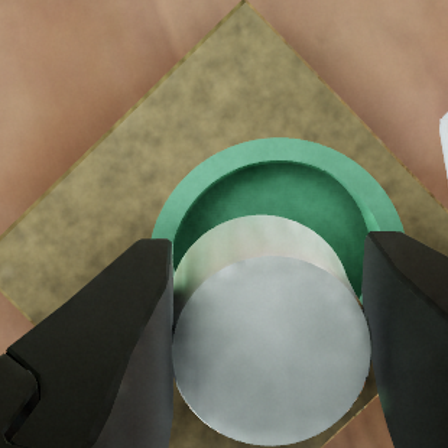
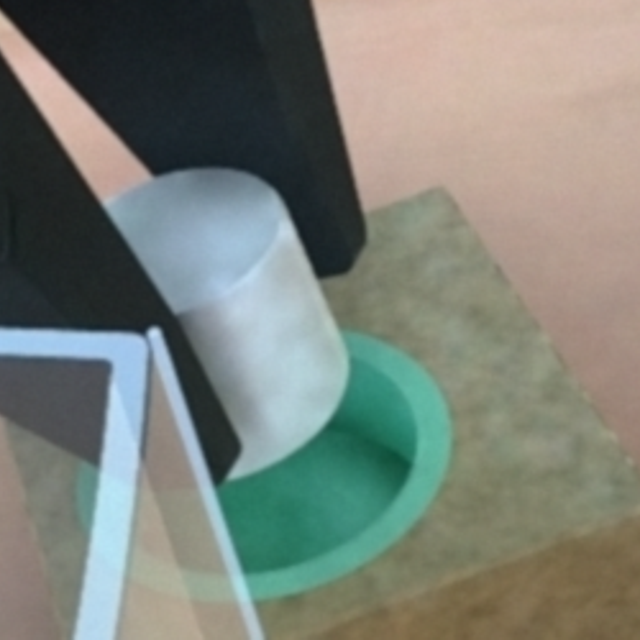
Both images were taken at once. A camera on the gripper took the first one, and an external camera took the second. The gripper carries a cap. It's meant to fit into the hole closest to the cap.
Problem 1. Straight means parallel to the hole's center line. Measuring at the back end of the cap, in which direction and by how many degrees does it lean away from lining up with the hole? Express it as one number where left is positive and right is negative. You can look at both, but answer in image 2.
+4°

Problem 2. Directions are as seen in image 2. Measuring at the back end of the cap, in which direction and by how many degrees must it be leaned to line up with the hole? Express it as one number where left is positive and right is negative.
-4°

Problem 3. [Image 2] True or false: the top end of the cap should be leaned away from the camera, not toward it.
False

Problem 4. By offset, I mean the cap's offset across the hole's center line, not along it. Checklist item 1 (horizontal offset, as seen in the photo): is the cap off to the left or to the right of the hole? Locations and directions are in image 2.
Left

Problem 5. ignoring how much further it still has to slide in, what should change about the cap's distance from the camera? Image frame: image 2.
make it closer
